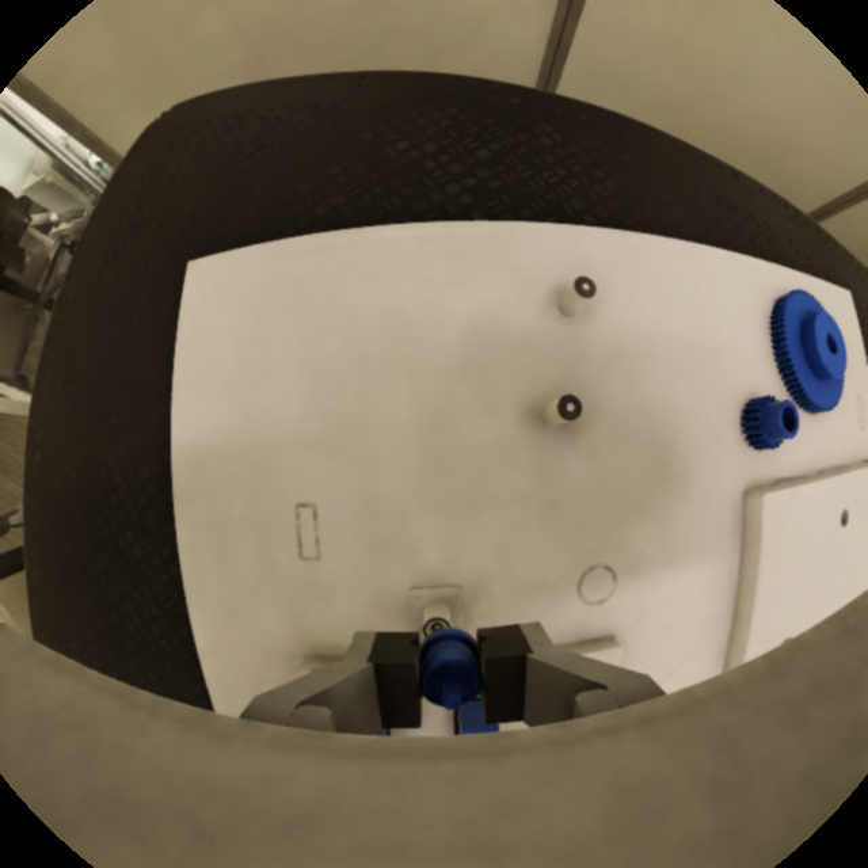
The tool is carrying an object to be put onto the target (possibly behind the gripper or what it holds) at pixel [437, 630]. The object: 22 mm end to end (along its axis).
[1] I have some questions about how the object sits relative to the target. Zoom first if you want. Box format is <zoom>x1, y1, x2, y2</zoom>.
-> <zoom>330, 550, 520, 740</zoom>
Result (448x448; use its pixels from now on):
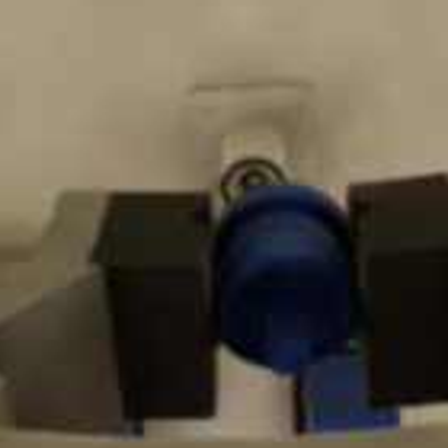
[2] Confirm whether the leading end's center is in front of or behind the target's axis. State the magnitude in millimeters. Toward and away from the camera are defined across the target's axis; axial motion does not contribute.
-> 3.3 mm in front
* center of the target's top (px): (253, 188)
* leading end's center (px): (281, 240)
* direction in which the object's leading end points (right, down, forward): [0.01, 0.06, 1.00]
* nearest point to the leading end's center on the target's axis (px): (254, 267)
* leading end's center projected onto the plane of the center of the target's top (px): (277, 165)
